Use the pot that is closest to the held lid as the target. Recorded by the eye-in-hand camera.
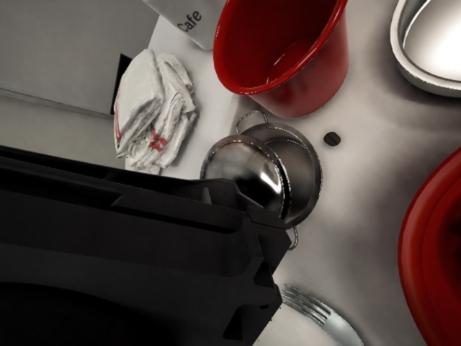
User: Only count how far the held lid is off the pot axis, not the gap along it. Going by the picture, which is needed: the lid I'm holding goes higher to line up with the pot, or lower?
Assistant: higher
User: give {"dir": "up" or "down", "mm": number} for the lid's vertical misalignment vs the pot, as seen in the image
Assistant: {"dir": "down", "mm": 9.7}
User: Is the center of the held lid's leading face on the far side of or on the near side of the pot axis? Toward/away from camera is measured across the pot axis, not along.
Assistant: far side
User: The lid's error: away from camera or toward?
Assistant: Away from the camera.
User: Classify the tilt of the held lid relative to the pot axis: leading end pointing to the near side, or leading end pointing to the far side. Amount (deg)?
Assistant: 1° to the far side
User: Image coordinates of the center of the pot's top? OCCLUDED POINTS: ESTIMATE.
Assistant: [260, 177]
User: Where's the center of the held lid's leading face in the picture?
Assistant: [237, 189]
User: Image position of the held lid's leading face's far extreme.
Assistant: [204, 190]
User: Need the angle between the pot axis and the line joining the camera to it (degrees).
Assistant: 28
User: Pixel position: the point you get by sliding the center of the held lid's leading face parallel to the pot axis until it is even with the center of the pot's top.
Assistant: [246, 188]
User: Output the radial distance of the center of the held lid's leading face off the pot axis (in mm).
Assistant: 19.3
